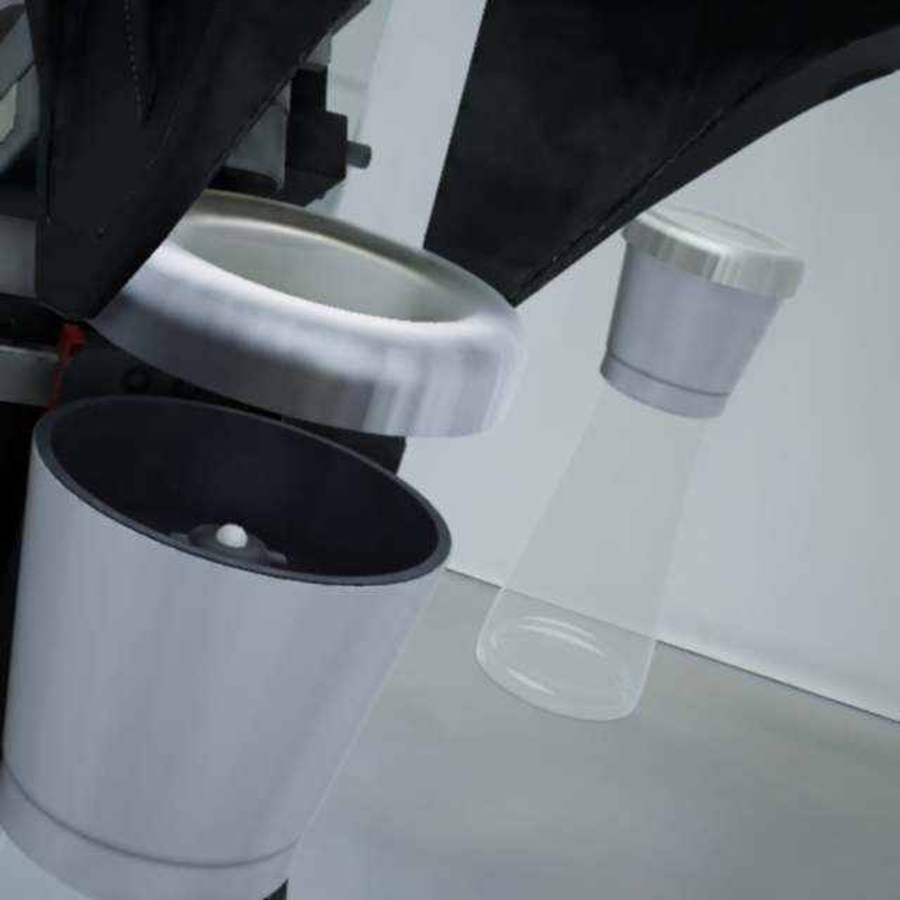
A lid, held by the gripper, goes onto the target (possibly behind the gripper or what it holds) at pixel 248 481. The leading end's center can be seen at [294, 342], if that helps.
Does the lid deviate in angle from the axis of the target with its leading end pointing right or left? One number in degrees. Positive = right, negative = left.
1
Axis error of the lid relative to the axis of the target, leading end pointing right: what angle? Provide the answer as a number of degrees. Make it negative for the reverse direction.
1
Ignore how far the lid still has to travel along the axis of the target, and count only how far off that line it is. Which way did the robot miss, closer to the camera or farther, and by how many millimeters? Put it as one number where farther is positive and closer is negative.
+6.2 mm
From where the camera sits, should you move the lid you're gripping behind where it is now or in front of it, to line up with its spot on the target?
In front
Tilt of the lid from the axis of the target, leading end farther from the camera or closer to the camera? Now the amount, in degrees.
farther, 1°
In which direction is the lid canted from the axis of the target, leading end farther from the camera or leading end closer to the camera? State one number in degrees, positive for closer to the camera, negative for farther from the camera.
-1
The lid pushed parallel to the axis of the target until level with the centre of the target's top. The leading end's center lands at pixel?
[256, 468]
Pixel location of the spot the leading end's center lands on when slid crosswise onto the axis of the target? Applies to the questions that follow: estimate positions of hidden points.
[287, 352]
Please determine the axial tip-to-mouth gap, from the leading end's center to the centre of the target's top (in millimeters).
20.1 mm
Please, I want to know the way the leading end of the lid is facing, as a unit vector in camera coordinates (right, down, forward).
[-0.29, 0.90, 0.31]
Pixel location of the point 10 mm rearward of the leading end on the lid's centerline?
[312, 277]
